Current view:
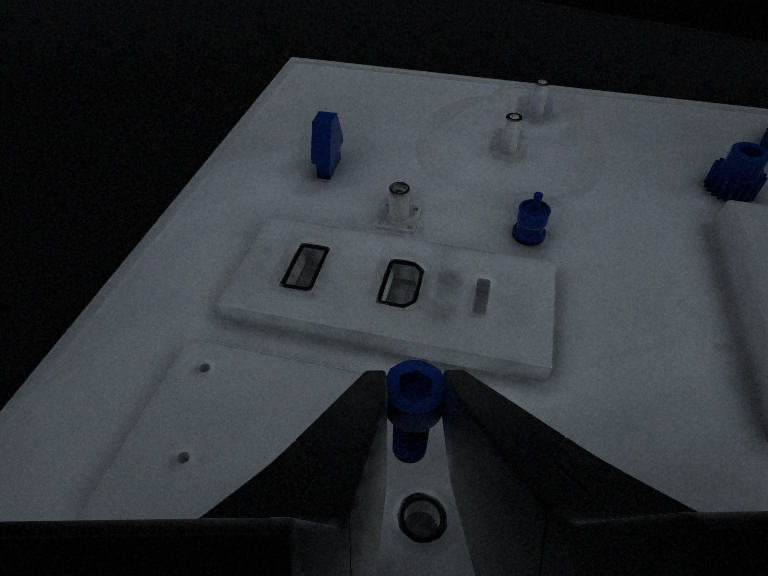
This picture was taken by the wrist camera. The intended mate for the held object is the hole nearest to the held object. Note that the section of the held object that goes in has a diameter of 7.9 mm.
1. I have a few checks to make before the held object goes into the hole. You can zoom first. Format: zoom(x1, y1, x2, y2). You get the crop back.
zoom(290, 346, 520, 576)
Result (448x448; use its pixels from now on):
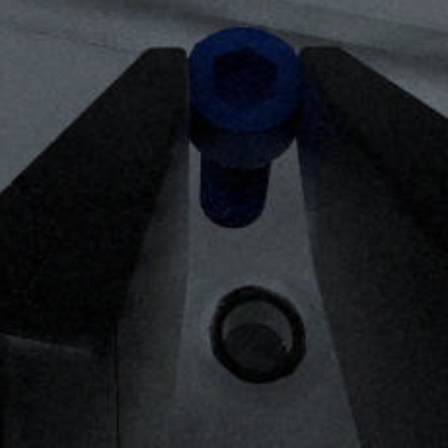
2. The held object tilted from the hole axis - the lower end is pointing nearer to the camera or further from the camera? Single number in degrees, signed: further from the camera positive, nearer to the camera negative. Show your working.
If it were straight, the held object would be seen about 26° from end-on
It's seen about 25° from end-on
Its tail end leans 26 - 25 = 1° nearer to the camera, so its lower end points further from the camera
=> +1
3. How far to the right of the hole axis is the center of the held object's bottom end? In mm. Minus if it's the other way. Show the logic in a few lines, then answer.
Lower end at [232, 198], hole at [257, 333]
Gap along the axis ≈ 24.1 mm
Pushed straight in, it lands at [226, 279]
Its miss has a component of 36.2 px to the left
Scale that way ≈ 7.48 px/mm
Offset = 36.2 / 7.48 = 4.8 mm
=> -4.8
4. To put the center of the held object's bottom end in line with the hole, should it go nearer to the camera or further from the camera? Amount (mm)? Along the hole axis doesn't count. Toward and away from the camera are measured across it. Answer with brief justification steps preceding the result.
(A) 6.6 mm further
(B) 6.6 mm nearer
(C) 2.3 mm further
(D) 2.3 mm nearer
Lower end at [232, 198], hole at [257, 333]
Gap along the axis ≈ 24.1 mm
Pushed straight in, it lands at [226, 279]
Its miss has a component of 49.2 px further from the camera
Scale that way ≈ 7.44 px/mm
Offset = 49.2 / 7.44 = 6.6 mm
=> B
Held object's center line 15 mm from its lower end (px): [238, 138]
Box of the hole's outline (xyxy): [222, 298, 292, 370]
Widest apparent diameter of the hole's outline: 72 px
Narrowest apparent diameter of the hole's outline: 68 px
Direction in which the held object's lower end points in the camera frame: [-0.01, 0.66, 0.75]
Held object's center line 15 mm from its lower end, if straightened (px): [237, 134]
